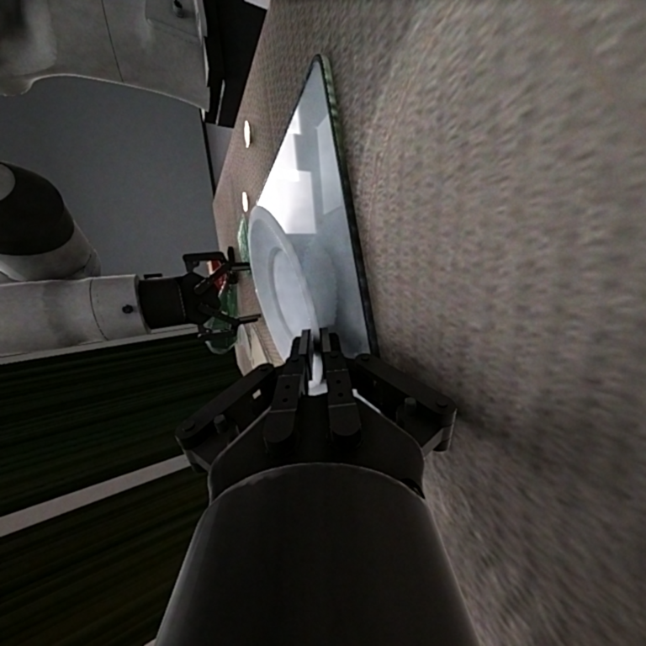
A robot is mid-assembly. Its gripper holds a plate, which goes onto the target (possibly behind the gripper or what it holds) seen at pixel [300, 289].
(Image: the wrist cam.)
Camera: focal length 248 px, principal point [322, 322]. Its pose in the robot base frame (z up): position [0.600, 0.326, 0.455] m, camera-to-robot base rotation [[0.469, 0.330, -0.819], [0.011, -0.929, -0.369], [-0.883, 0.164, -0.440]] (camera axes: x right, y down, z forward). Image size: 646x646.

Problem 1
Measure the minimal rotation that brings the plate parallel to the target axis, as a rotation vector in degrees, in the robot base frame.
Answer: [-8, -1, 0]
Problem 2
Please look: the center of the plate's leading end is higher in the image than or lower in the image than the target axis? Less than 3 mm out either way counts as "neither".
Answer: lower
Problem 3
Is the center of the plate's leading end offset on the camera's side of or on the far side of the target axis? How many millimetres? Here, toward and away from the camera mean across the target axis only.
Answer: Can't tell exactly from this view: somewhere between 17 mm to the camera's side and 4 mm to the camera's side. A closer look or another angle would help.
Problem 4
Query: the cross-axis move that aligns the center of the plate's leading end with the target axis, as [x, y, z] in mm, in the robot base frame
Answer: [-11.1, 9.0, 0.0]
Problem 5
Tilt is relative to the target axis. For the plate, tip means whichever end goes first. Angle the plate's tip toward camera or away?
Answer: away
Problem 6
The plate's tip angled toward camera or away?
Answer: toward
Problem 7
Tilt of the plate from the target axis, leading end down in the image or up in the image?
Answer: up
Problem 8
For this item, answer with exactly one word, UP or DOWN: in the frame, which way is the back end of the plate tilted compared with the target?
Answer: DOWN
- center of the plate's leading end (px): [291, 301]
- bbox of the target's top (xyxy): [256, 51, 392, 464]
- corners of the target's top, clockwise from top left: [319, 51], [392, 464], [291, 398], [256, 206]
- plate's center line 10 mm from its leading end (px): [283, 304]
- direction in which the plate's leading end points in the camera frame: [0.87, -0.30, 0.39]
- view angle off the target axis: 68°
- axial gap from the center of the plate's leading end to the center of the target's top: 14 mm
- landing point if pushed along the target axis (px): [304, 300]
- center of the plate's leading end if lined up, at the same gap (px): [287, 291]
